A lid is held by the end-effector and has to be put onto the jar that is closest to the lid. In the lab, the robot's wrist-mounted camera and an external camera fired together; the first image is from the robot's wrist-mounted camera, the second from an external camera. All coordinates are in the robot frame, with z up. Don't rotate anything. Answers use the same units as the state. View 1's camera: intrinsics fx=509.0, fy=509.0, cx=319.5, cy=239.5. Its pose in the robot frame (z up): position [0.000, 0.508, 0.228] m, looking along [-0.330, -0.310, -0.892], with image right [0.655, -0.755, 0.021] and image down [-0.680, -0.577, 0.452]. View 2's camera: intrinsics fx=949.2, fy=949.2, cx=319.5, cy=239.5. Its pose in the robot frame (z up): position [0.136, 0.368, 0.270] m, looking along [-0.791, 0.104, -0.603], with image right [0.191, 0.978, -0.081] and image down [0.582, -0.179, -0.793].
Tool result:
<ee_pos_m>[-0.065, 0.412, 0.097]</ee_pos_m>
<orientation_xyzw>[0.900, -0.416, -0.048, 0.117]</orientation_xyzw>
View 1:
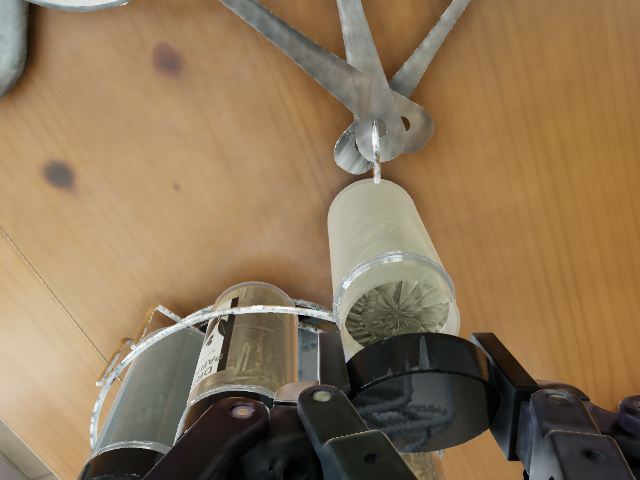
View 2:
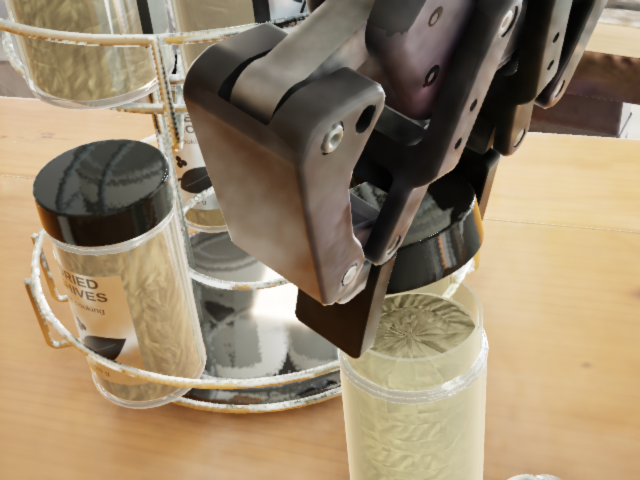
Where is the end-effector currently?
[-0.065, 0.412, 0.097]
